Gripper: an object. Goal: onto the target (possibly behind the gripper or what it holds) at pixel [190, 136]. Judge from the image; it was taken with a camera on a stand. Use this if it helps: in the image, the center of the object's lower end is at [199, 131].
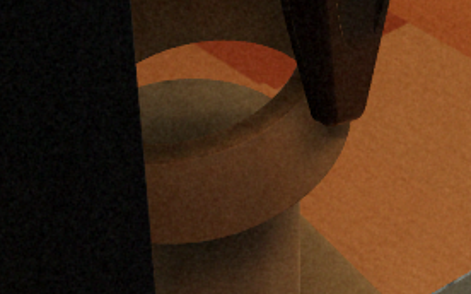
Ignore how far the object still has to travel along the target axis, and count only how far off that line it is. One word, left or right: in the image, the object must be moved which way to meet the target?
left

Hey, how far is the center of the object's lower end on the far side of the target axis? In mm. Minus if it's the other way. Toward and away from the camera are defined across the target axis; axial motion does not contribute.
-6.7

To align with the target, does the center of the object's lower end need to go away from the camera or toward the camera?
away

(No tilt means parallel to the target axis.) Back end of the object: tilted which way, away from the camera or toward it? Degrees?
Toward the camera, 10.8°

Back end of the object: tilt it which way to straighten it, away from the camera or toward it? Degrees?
Away from the camera, 10.8°

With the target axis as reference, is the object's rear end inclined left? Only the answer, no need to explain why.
yes

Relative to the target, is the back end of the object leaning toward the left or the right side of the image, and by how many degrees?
Toward the left side, 10.7 degrees
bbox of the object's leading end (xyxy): [49, 22, 351, 245]
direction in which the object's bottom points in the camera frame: [0.17, 0.67, 0.72]
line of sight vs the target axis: 55.8°
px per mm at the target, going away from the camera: 4.3
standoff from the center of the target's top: 5.4 mm
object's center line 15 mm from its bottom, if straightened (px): [197, 33]
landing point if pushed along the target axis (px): [200, 165]
